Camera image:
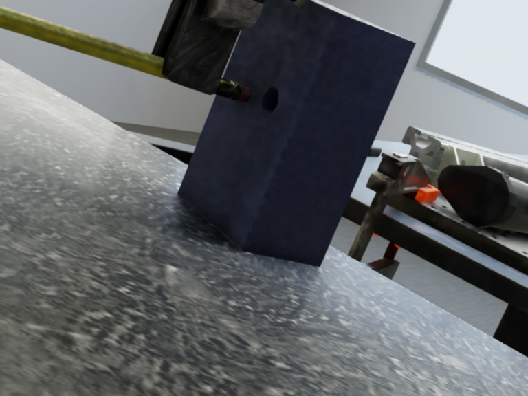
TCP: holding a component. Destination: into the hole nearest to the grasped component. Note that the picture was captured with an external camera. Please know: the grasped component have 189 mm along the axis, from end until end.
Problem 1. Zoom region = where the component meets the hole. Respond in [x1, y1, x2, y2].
[210, 30, 310, 130]
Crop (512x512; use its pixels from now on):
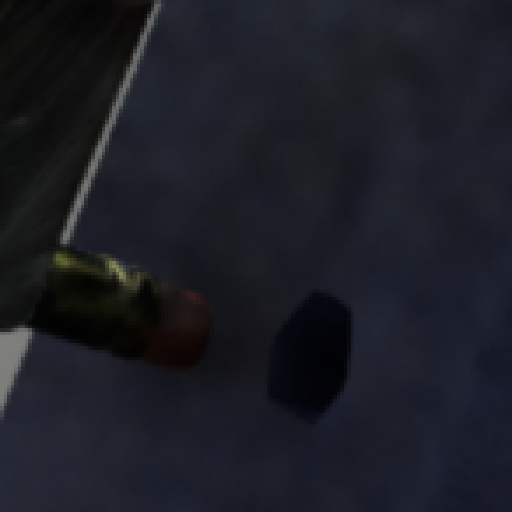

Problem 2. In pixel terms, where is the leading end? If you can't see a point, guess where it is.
(192, 335)

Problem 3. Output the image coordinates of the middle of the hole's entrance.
(308, 362)

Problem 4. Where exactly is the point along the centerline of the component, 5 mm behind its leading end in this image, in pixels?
(138, 318)

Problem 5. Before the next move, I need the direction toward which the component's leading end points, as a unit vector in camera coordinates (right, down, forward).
[0.79, 0.20, 0.58]

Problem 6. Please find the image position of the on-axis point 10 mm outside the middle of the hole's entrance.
(200, 328)

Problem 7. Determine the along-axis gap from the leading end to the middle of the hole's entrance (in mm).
2.9 mm

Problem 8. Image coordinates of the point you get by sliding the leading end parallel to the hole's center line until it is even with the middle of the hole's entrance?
(222, 345)

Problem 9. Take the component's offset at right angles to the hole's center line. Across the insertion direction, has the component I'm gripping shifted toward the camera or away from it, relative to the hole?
It has shifted away from the camera.

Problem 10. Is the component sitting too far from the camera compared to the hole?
Yes

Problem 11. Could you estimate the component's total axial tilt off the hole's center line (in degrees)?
1°
